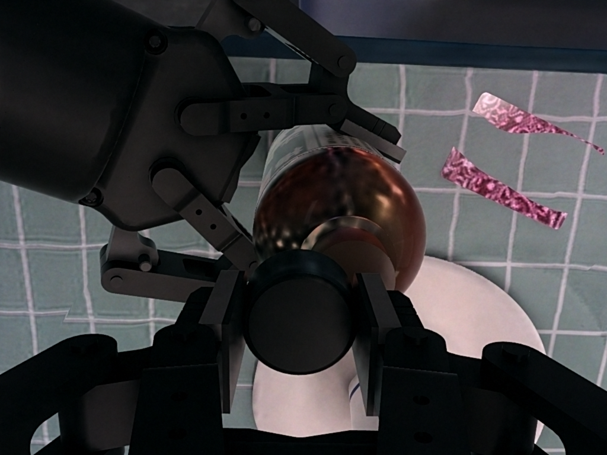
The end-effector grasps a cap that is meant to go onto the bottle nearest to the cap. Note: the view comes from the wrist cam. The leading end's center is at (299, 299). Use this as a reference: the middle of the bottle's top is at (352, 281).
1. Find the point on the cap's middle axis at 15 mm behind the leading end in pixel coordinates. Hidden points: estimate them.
(299, 323)

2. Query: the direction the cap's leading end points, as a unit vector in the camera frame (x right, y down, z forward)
[-0.01, -0.30, 0.96]

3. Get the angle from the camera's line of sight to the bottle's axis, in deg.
22.6°

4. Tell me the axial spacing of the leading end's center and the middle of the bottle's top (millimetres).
4.0 mm

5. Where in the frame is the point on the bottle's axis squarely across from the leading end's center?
(354, 286)

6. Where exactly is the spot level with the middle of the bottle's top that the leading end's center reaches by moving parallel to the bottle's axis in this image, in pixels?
(299, 294)

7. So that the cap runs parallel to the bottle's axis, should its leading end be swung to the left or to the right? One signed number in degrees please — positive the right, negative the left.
-1.0

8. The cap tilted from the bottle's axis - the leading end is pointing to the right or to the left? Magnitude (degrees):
right, 1.0°

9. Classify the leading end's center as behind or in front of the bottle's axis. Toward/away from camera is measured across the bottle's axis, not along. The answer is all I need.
behind

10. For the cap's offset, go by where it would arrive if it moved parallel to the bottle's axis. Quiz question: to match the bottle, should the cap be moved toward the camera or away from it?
Toward it
